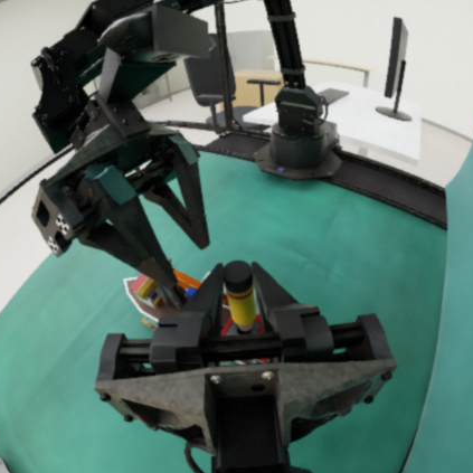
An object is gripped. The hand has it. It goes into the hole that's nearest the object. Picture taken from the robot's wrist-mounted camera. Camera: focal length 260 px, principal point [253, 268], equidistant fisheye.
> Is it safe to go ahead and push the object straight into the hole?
Not yet. Swing the object's top 3 degrees closer to the camera, pivoting on its bottom. Shift the object 2 mm left and 2 mm closer to the camera. Then push it straight in.
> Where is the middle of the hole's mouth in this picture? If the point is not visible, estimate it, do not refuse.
[244, 329]
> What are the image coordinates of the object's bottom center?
[245, 326]
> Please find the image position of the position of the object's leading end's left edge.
[239, 327]
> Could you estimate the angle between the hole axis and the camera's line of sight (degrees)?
26 degrees
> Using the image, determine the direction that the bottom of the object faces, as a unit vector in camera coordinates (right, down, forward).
[0.05, 0.67, 0.74]
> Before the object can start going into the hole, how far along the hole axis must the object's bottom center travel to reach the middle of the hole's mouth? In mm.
Hard to tell from this far: about 0 to 10 mm. A closer look would help.
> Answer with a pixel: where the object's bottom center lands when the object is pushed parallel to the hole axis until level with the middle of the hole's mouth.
[245, 326]
